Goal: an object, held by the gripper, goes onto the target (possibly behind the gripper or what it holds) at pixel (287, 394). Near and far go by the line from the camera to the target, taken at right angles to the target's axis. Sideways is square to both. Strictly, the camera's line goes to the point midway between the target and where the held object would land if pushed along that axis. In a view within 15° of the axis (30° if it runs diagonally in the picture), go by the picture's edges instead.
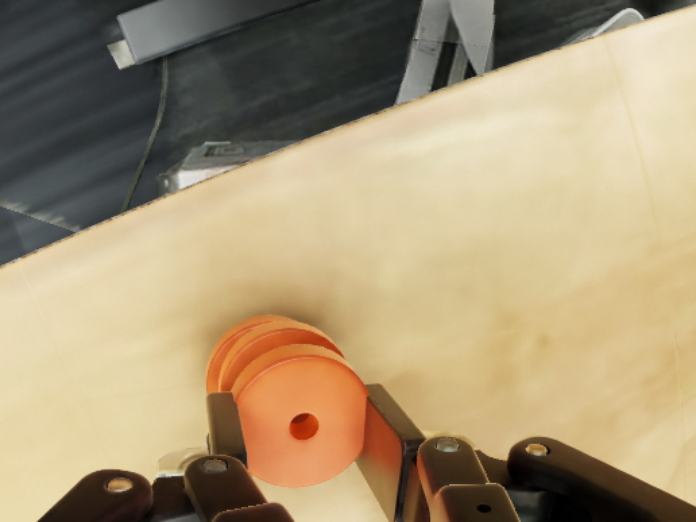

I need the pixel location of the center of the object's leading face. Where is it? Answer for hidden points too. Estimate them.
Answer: (295, 409)
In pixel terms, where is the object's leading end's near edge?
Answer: (271, 348)
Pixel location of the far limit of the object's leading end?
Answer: (317, 464)
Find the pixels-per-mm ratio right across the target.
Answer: 3.7
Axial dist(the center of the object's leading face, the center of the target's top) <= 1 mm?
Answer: No
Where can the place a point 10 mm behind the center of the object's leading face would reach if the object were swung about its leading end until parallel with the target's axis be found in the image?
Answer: (301, 423)
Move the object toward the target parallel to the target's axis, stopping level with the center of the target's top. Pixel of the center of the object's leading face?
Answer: (292, 401)
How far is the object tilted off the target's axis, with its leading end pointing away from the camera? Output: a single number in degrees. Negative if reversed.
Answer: -3
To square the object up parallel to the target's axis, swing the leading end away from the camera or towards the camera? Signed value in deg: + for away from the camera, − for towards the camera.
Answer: 3
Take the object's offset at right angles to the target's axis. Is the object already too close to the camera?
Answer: No
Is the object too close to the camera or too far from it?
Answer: Too far
